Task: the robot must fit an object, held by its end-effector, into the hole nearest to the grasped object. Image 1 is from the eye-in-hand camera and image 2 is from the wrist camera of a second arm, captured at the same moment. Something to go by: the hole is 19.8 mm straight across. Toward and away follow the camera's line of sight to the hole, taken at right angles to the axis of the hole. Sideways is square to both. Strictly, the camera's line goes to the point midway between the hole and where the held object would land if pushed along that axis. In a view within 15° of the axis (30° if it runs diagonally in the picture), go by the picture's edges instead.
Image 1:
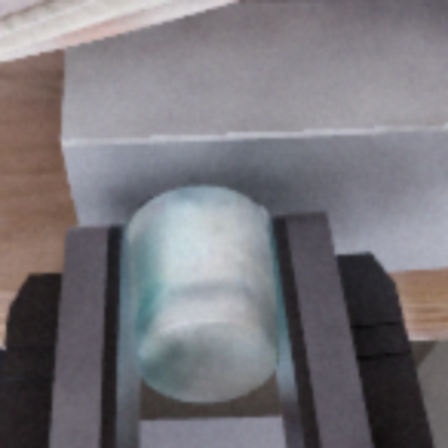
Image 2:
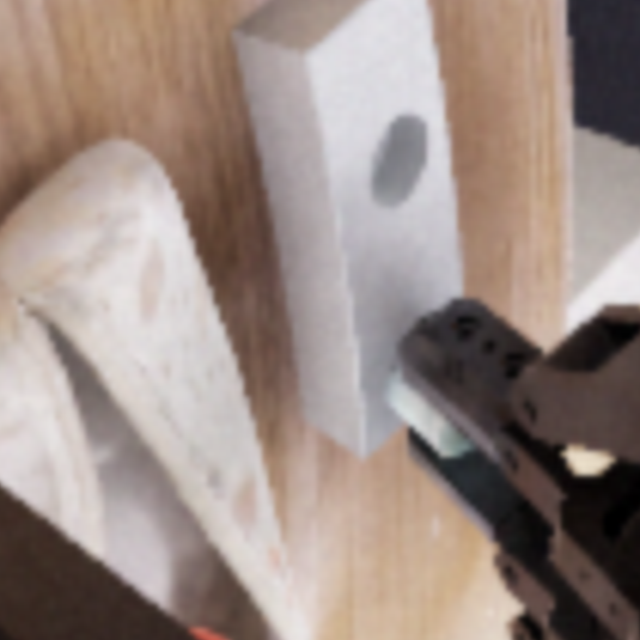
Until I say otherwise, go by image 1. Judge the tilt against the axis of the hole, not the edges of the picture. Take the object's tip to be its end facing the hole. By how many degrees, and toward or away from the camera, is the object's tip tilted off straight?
14 degrees, away from the camera.

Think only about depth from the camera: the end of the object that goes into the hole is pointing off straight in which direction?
Away from the camera

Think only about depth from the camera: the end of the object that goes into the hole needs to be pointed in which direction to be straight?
Toward the camera

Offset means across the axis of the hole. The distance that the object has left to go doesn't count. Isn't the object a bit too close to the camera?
Yes

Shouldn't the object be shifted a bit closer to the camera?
No

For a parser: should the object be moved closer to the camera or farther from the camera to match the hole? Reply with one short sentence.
It should be moved farther from the camera.
